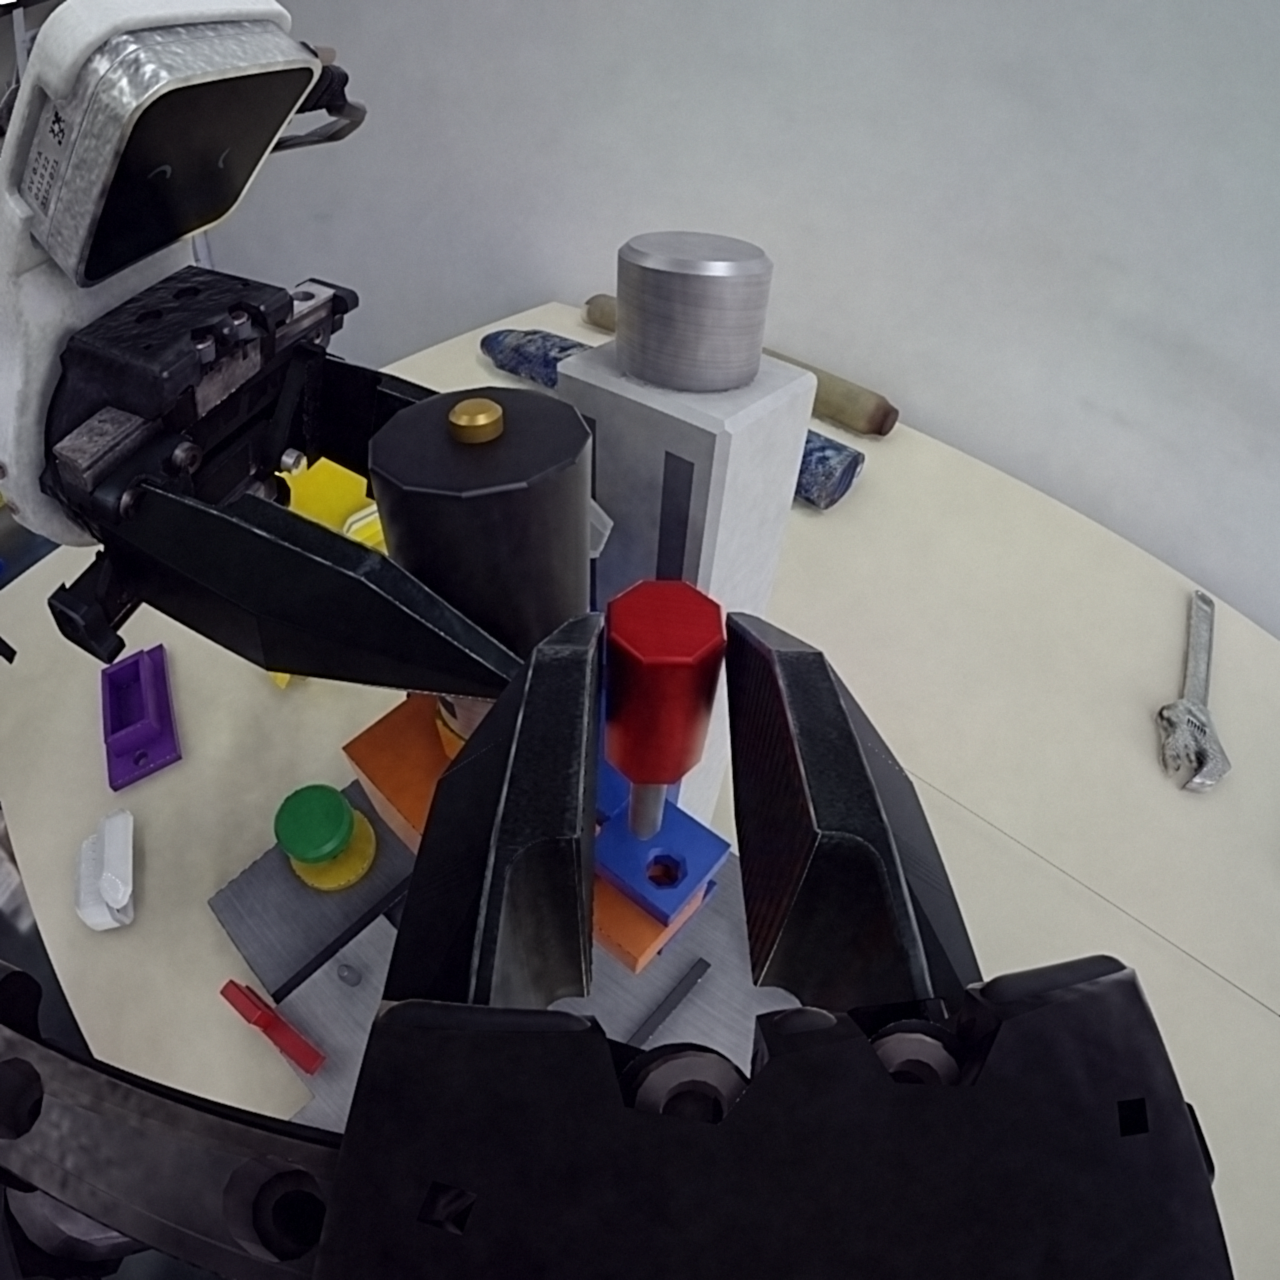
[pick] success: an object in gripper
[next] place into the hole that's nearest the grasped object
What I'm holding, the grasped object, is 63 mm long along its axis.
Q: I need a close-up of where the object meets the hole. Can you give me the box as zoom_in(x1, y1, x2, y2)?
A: zoom_in(560, 730, 760, 930)
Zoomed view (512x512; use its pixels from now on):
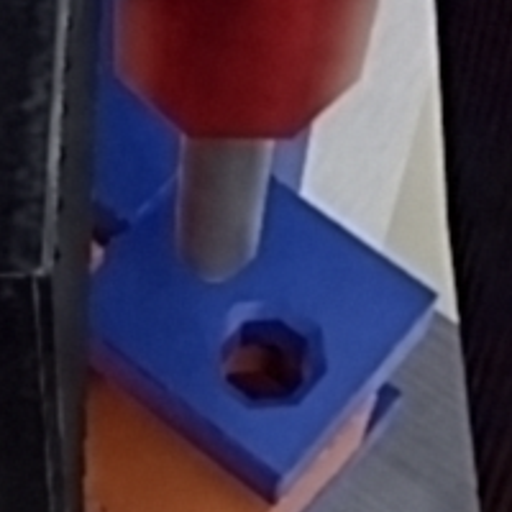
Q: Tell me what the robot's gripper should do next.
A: Shift the object 5 mm right and 2 mm toward the camera. Then slide it straight in.
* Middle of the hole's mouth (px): (266, 353)
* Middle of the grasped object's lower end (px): (212, 268)
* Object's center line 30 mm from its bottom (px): (234, 68)
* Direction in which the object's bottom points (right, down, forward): [-0.04, 0.67, 0.74]
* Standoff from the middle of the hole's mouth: 10 mm
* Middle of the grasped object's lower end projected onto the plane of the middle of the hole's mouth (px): (207, 319)
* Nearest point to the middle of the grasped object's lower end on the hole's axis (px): (275, 304)
